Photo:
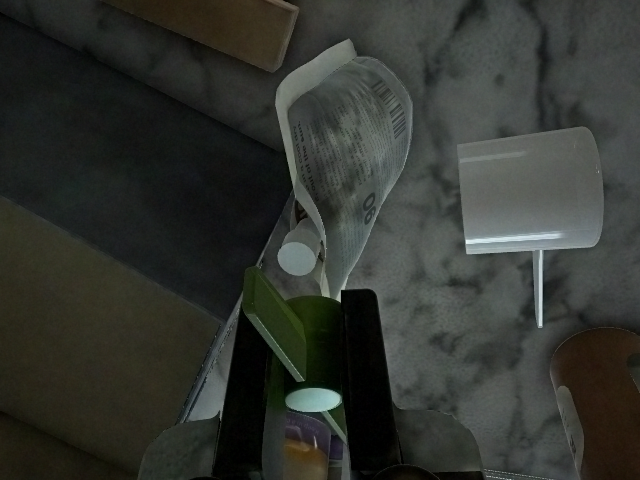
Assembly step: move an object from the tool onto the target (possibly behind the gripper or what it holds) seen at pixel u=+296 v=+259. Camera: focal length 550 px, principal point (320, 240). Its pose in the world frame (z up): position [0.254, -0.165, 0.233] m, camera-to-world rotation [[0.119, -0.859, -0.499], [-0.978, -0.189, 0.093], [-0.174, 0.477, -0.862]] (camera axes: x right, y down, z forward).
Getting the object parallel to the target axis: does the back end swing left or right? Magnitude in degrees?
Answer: 16° left

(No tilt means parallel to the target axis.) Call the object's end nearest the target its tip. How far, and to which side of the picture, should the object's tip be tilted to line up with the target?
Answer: 16° to the right

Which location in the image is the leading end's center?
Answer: (310, 312)

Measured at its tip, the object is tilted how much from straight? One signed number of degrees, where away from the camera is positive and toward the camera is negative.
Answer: -17°

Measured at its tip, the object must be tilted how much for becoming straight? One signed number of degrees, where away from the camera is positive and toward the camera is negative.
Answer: +17°

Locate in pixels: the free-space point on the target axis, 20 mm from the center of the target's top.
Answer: (277, 305)

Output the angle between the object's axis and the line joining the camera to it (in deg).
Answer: 57

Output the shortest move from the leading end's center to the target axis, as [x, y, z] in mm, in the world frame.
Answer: [0.2, 7.4, 0.0]

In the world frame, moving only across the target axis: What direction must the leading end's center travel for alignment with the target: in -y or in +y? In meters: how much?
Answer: 0.007 m +y

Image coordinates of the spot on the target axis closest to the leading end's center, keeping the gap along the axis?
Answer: (277, 304)

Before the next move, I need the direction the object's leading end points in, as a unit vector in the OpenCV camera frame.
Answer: [-0.02, -0.76, 0.65]

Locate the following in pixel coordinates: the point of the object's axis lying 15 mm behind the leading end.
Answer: (311, 375)

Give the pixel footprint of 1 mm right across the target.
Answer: 4.0

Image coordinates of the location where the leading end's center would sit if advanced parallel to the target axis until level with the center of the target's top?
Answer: (325, 265)

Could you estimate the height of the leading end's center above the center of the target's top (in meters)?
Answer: 0.020

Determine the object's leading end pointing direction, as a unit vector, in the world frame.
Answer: [0.33, 0.22, -0.92]

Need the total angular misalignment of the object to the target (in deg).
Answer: 23
